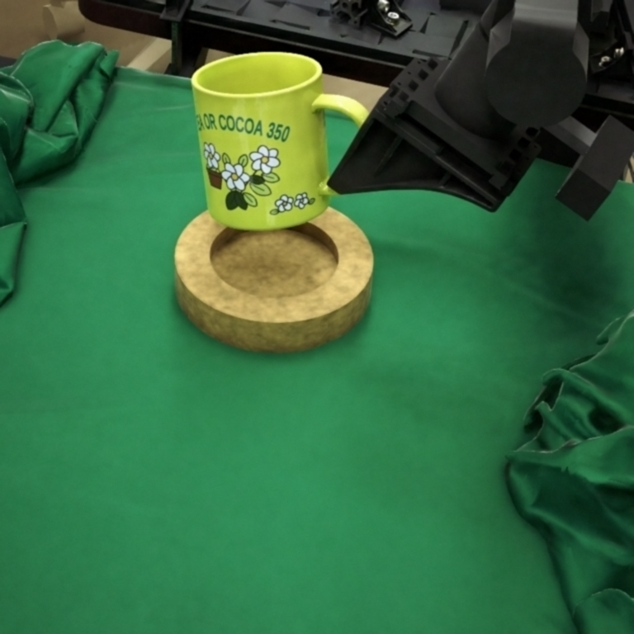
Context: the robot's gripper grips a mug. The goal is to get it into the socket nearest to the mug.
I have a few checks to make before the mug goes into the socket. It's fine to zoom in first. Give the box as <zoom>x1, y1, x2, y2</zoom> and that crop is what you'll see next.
<zoom>50, 0, 370, 320</zoom>
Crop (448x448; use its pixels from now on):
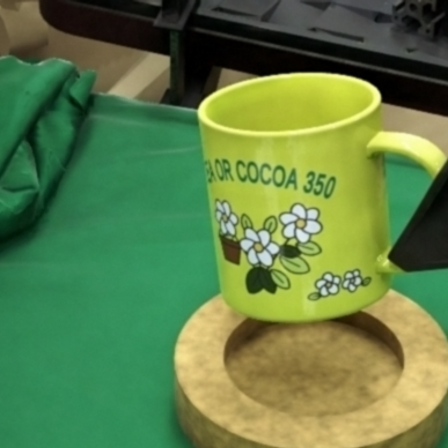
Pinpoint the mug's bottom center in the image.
(307, 288)
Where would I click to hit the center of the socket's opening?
(314, 357)
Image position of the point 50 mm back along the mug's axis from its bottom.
(298, 193)
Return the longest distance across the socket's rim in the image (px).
181 px
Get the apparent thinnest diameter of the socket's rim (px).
115 px
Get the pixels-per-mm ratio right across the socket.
2.0
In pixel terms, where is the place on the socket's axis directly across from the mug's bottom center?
(316, 290)
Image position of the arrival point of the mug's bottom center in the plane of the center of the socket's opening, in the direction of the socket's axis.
(305, 355)
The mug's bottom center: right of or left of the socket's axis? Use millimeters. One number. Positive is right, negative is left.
-4.3
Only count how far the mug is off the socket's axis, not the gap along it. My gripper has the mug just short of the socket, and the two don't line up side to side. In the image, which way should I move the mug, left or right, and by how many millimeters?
Right, 4.3 mm
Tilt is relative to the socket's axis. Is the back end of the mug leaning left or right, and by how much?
Left, 7°
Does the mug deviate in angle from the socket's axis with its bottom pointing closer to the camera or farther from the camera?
Closer
